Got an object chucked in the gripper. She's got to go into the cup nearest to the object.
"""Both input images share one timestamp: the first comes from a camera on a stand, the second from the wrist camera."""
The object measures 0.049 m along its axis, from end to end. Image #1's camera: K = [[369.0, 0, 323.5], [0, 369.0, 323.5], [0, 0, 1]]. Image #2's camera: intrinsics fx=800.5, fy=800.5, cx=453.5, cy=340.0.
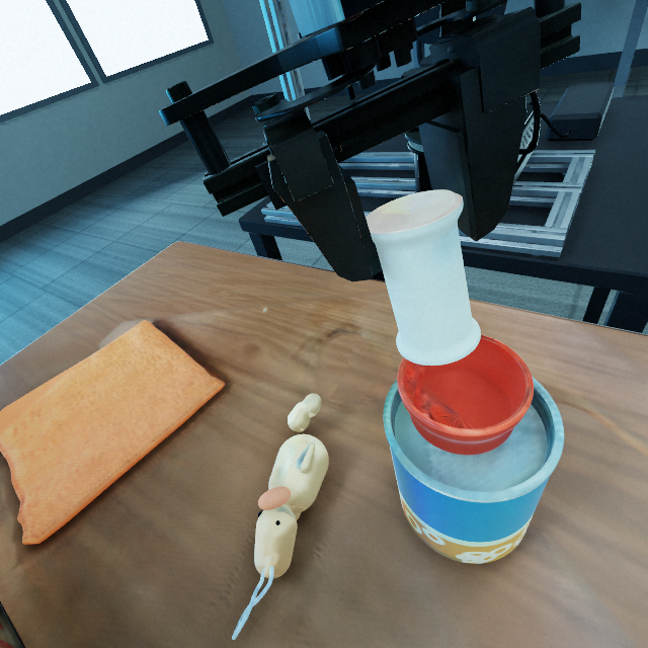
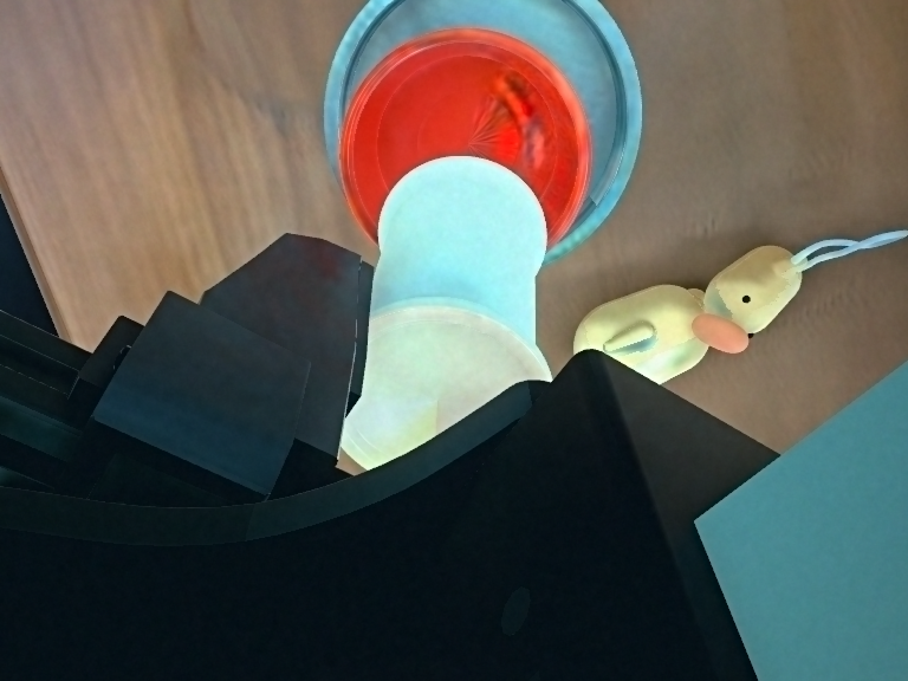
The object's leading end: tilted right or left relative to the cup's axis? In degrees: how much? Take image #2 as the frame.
Right, 2°
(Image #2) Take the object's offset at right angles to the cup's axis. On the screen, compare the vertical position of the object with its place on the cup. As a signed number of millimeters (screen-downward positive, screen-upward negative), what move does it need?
-10 mm
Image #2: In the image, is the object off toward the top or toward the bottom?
Bottom
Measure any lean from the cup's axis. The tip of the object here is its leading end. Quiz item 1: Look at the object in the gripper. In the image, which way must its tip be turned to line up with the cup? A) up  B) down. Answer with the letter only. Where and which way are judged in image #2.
B
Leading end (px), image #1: (437, 338)
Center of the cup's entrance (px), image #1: (461, 376)
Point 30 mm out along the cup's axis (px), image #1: (464, 318)
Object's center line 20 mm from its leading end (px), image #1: (427, 292)
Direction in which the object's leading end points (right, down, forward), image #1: [0.32, 0.79, 0.51]
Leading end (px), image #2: (462, 235)
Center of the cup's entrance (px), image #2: (464, 163)
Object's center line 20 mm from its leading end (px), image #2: (454, 291)
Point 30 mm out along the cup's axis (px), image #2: (460, 196)
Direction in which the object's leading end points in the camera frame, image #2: [0.07, -0.55, 0.83]
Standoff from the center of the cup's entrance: 15 mm
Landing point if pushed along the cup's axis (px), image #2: (464, 216)
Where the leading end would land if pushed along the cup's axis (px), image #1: (438, 364)
